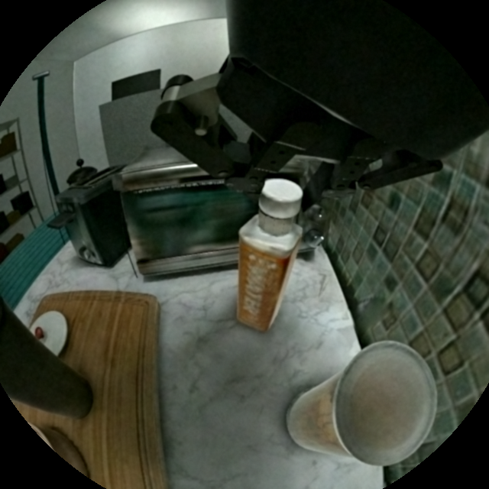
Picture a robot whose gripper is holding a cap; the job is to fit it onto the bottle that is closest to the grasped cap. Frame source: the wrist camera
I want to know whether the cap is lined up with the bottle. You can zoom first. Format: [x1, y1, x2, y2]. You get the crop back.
[210, 150, 310, 250]
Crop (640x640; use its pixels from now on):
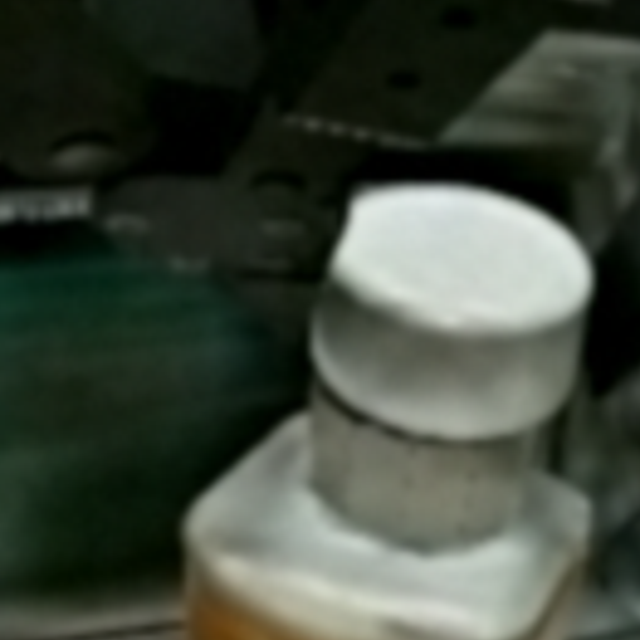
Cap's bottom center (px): x=442, y=358
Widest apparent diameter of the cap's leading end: 262 px
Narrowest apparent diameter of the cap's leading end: 152 px
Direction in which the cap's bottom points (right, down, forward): [-0.02, 0.67, 0.74]
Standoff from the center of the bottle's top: 5 mm
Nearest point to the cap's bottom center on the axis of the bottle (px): x=431, y=361
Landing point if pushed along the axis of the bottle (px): x=438, y=386
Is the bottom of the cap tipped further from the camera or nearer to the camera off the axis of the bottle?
Further
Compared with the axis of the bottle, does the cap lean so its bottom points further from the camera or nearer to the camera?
Further
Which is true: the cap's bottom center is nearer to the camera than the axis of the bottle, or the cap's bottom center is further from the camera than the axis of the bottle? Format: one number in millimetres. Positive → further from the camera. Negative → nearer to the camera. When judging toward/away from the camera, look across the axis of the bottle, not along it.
+2
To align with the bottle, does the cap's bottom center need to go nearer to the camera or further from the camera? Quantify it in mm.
Nearer, 2 mm
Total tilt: 11°
